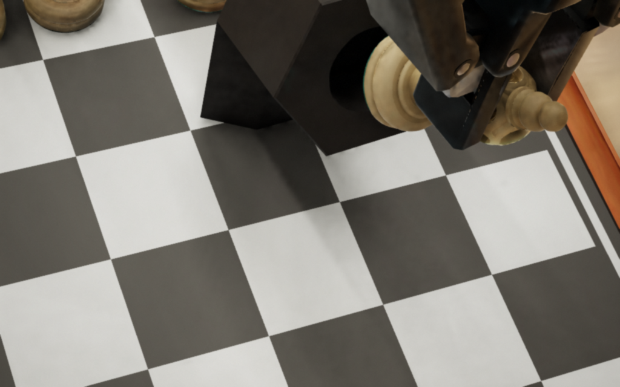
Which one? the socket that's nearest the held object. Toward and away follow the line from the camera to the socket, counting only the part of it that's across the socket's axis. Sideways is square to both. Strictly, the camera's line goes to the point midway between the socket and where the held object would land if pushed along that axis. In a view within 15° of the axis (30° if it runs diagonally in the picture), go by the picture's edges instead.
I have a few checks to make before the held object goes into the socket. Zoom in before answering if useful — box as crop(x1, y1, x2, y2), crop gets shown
crop(240, 0, 620, 380)
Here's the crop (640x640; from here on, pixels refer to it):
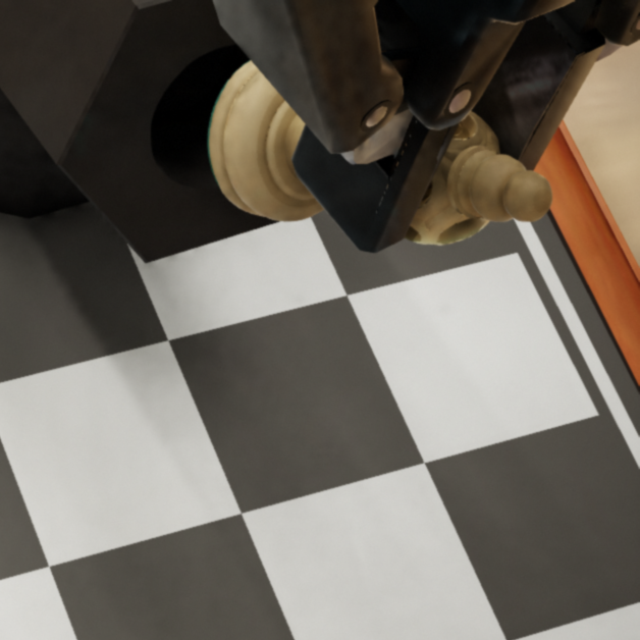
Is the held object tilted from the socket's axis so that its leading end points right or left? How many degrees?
22° left
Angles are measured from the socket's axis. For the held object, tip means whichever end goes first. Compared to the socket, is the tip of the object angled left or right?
Left.
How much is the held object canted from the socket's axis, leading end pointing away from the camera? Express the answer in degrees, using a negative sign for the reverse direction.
9
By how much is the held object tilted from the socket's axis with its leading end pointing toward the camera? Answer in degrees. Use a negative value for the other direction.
-9
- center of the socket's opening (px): [224, 117]
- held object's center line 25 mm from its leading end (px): [363, 157]
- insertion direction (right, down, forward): [-0.41, -0.58, 0.71]
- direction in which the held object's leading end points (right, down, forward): [-0.58, -0.22, 0.79]
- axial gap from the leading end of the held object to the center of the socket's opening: 9.2 mm
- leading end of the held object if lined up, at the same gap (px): [248, 145]
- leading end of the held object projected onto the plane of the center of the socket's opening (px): [243, 105]
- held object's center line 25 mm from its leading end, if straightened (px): [336, 213]
